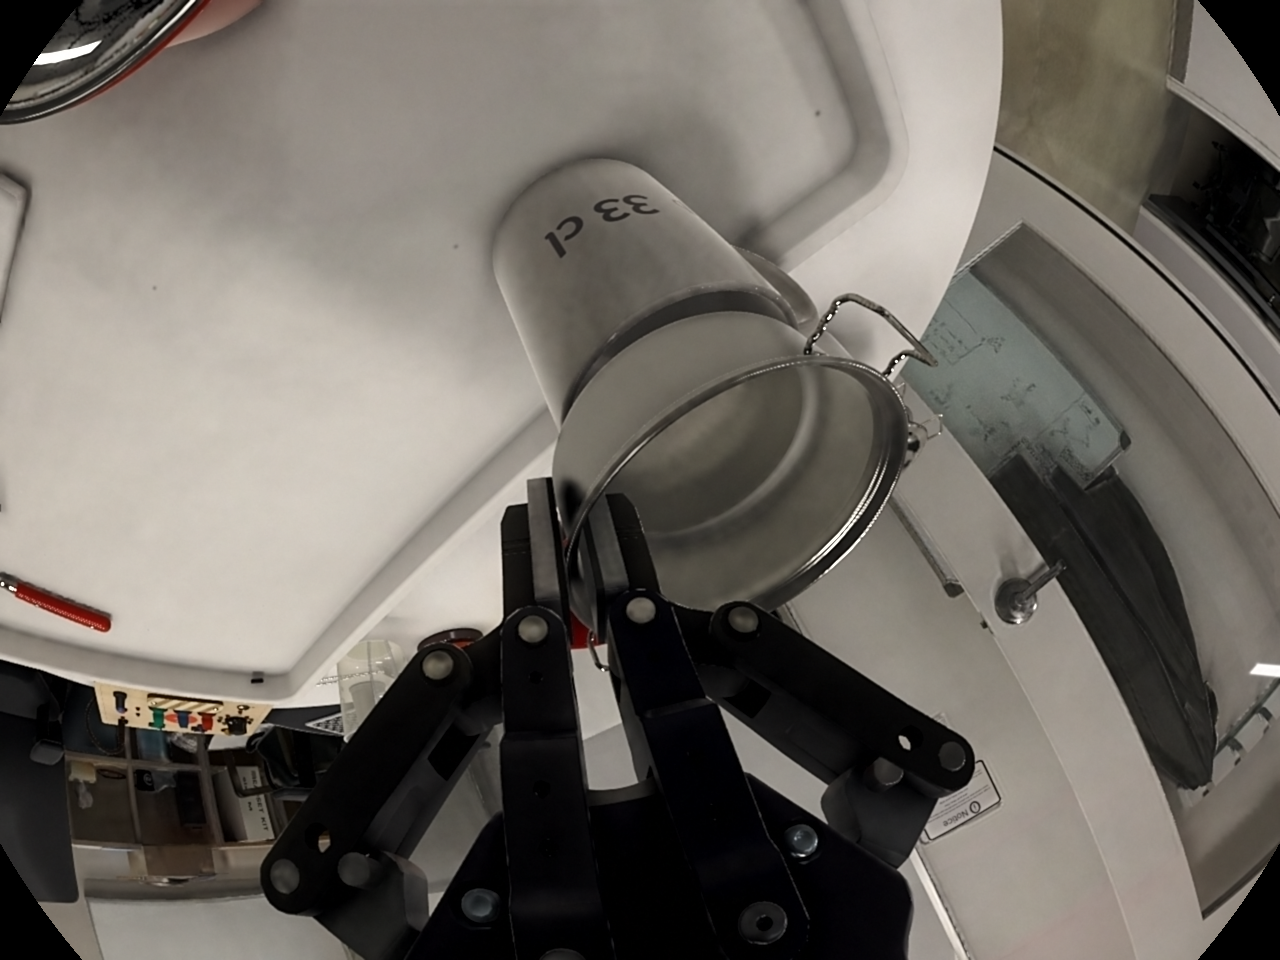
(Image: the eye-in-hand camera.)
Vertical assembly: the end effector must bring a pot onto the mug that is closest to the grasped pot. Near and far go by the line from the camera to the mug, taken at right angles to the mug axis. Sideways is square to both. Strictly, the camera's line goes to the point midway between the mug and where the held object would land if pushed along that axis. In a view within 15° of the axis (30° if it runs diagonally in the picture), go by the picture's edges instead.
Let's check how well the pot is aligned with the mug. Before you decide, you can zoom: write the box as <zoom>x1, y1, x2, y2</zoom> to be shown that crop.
<zoom>450, 230, 880, 660</zoom>
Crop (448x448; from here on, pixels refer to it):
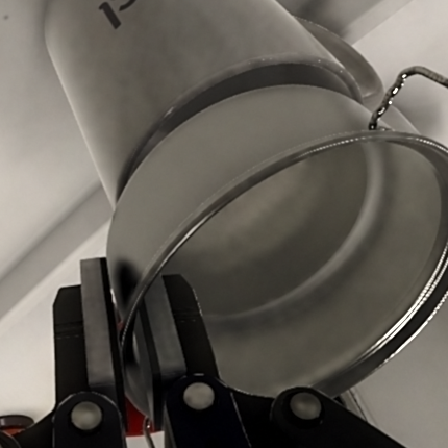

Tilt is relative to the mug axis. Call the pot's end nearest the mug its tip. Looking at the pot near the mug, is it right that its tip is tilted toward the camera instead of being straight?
No

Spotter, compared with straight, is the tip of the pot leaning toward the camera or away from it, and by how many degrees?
Away from the camera, 12°

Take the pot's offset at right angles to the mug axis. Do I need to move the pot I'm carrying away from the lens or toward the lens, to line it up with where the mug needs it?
I need to move it toward the lens.

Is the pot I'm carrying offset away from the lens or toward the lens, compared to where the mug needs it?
It's offset away from the lens.

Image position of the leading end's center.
(254, 221)

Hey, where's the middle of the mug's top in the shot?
(250, 173)

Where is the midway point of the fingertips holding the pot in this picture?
(116, 285)

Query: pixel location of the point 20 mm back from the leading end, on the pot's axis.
(286, 266)

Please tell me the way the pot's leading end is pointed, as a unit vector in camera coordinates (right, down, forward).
[-0.35, -0.65, 0.68]

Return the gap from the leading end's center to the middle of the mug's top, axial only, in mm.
11

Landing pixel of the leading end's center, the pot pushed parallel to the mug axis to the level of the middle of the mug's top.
(237, 193)
